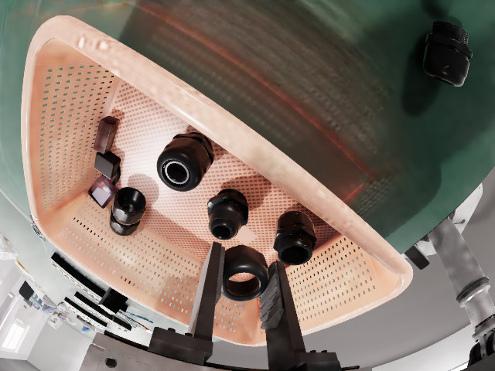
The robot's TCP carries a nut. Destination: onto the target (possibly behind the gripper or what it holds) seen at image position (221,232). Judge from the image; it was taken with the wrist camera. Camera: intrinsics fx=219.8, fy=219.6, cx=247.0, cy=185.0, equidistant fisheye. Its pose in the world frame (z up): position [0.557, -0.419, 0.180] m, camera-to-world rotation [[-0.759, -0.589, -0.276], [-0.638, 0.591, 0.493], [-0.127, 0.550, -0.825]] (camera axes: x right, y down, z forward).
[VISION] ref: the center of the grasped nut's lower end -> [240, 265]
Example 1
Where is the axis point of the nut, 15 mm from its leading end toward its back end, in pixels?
[241, 276]
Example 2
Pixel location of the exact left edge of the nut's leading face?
[216, 261]
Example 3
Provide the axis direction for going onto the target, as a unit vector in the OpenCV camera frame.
[0.13, -0.55, 0.83]
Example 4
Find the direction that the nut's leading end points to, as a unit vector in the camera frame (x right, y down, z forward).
[-0.10, -0.23, 0.97]
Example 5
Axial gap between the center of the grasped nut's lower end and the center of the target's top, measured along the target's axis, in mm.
28.1 mm
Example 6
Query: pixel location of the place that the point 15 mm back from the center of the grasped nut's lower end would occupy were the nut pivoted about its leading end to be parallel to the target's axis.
[237, 280]
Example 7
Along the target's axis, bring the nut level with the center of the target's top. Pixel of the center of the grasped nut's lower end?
[245, 240]
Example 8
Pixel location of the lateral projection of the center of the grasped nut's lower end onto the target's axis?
[214, 257]
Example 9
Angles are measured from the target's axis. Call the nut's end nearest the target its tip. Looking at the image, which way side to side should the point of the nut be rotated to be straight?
Right
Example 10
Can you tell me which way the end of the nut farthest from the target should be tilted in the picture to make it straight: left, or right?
Left
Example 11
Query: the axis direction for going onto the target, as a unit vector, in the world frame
[0.00, 0.00, -1.00]
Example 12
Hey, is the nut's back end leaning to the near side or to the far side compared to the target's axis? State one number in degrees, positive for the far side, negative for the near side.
-22.8
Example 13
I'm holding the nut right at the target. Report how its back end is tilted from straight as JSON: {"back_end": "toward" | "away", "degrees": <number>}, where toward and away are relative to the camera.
{"back_end": "toward", "degrees": 22.8}
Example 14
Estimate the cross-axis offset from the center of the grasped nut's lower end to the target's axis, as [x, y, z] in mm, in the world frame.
[20.2, 7.9, 0.0]
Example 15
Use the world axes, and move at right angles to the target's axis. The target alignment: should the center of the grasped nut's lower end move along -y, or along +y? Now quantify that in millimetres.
+y, 7.9 mm
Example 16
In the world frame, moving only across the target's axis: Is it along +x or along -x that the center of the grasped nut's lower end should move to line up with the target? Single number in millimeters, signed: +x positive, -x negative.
20.2
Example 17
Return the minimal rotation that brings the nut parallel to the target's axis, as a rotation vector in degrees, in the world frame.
[-24, -3, 0]
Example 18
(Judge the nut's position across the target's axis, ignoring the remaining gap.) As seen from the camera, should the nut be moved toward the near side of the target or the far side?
near
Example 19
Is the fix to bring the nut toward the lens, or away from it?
Toward the lens, 2.8 mm.
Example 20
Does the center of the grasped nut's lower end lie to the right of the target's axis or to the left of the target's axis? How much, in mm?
right, 21.5 mm
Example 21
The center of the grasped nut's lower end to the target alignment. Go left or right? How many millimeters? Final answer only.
left, 21.5 mm
